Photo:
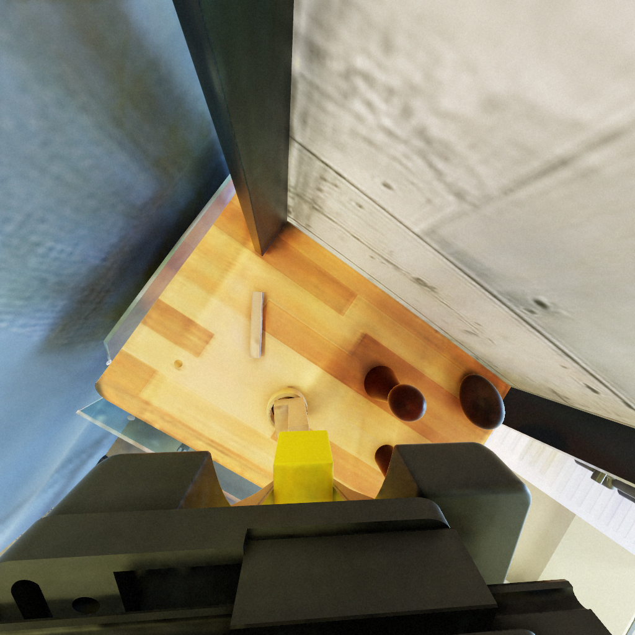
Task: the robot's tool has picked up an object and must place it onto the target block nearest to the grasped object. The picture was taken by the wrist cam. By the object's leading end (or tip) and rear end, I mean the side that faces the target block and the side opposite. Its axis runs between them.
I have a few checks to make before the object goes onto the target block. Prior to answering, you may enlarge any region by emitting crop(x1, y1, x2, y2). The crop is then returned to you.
crop(240, 420, 410, 590)
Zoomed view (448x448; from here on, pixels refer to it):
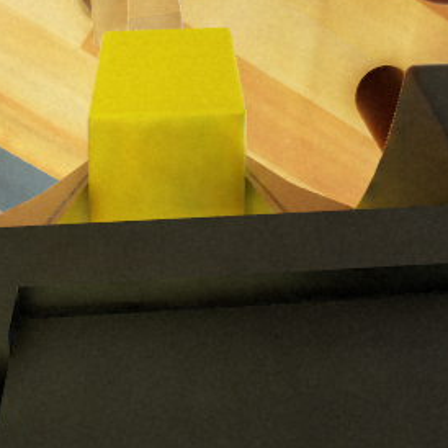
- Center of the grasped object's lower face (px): [167, 151]
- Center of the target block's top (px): [157, 64]
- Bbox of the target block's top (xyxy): [126, 10, 188, 119]
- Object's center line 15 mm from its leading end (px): [167, 207]
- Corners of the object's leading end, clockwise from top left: [102, 28], [230, 24], [228, 268], [104, 275]
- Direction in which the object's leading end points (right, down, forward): [-0.06, -0.08, 0.99]
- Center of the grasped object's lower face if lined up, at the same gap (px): [166, 152]
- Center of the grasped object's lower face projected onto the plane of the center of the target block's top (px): [158, 63]
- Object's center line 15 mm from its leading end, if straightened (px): [172, 202]
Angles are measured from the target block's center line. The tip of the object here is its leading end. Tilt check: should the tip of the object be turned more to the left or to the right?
left
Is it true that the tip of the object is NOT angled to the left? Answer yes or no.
yes
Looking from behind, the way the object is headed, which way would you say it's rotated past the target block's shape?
Clockwise.
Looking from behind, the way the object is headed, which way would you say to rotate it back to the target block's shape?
Counterclockwise.
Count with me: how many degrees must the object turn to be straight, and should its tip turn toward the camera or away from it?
3 degrees, away from the camera.
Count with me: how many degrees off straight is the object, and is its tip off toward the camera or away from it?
3 degrees, toward the camera.
